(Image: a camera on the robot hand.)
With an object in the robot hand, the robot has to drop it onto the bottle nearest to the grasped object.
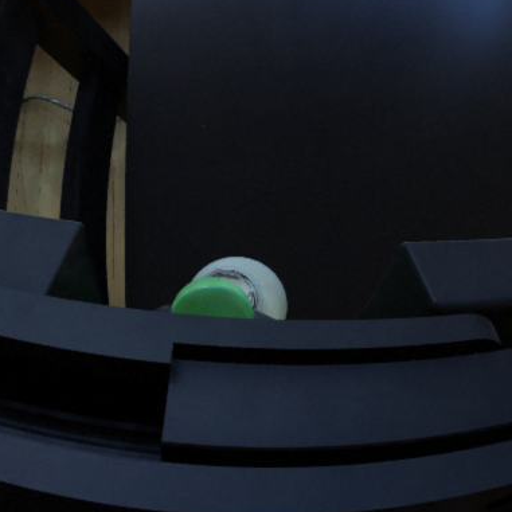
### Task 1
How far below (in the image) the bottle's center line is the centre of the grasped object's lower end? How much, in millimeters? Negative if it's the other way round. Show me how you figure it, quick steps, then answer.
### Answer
Leading end at (211, 315), bottle at (222, 297)
Gap along the axis ≈ 8.5 mm
Pushed straight on, it lands at (214, 316)
Its miss has a component of 18.5 px toward the bottom of the picture
Scale that way ≈ 2.9 px/mm
Offset = 18.5 / 2.9 = 6.4 mm
=> 6.4

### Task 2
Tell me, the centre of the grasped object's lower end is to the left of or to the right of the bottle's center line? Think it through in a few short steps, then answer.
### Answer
Leading end at (211, 315), bottle at (222, 297)
Gap along the axis ≈ 8.5 mm
Pushed straight on, it lands at (214, 316)
Its miss has a component of 7.8 px to the left
Scale that way ≈ 3.0 px/mm
Offset = 7.8 / 3.0 = 2.6 mm
=> left
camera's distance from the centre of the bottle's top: 17.2 cm
